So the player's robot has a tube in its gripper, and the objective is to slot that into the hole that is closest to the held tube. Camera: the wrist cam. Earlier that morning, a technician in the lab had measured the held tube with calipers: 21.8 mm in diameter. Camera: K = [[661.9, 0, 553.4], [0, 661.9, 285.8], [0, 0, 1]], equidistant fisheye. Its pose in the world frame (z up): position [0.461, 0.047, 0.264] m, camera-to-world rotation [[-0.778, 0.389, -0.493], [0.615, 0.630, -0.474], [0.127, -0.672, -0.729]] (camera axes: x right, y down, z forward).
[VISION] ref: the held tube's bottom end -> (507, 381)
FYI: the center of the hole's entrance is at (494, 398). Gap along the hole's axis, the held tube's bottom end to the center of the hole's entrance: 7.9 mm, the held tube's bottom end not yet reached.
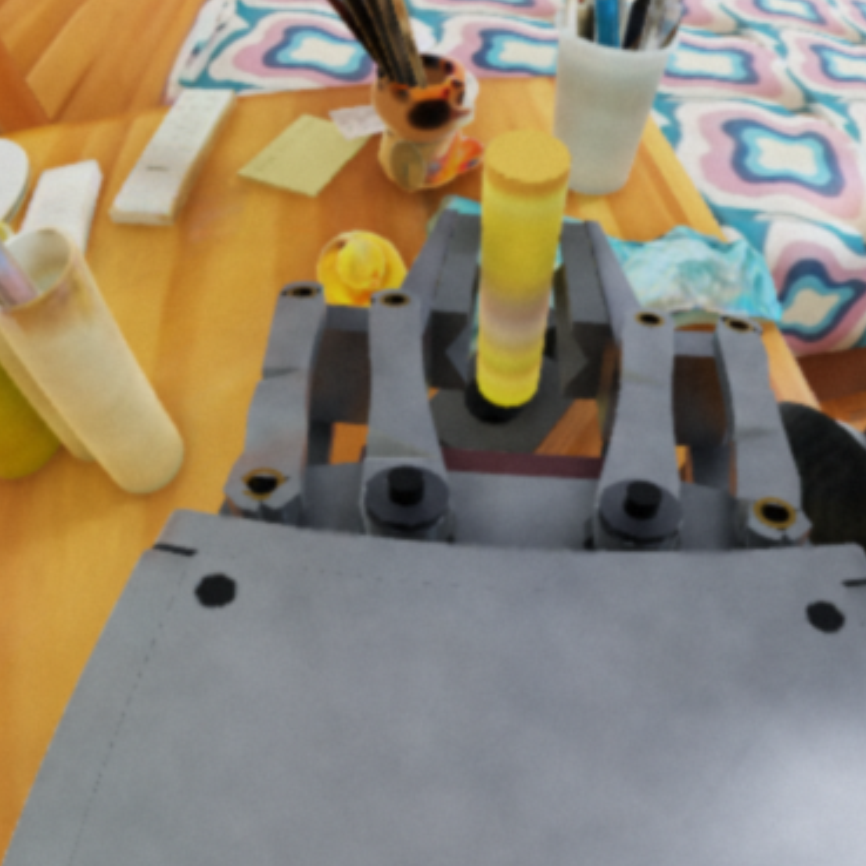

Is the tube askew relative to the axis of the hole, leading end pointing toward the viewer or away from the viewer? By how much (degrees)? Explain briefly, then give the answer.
If it were straight, the tube would be seen about 34° from end-on
It's seen about 33° from end-on
Its top leans 34 - 33 = 1° toward the viewer, so its leading end points away from the viewer
So: 1° away
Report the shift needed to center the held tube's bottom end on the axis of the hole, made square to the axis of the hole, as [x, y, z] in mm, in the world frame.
[5.0, -0.5, 0.0]
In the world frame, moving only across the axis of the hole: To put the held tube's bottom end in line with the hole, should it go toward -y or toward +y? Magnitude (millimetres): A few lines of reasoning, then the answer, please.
Move to the right ≈ -4.1 mm, along [-0.75, 0.66, 0.00]
Move away from the viewer ≈ -2.9 mm, along [-0.66, -0.75, 0.00]
y: -4.1 × 0.66 + -2.9 × -0.75 = -0.5 mm
So: 0.5 mm -y
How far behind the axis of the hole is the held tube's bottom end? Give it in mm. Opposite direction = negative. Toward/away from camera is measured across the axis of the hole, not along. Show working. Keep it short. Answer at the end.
Leading end at (507, 381), hole at (494, 398)
Gap along the axis ≈ 7.9 mm
Pushed straight in, it lands at (506, 392)
Its miss has a component of 6.4 px away from the viewer
Scale that way ≈ 2.22 px/mm
Offset = 6.4 / 2.22 = 2.9 mm
So: 2.9
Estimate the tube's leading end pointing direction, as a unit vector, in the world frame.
[-0.03, 0.00, -1.00]
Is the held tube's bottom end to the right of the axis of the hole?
yes
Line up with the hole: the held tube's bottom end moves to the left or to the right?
left
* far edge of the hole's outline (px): (497, 373)
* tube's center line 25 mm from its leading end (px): (511, 340)
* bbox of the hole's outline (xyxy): [464, 373, 524, 424]
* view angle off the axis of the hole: 33°
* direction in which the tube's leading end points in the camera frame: [-0.10, 0.66, 0.74]
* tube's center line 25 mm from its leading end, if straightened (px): (513, 339)
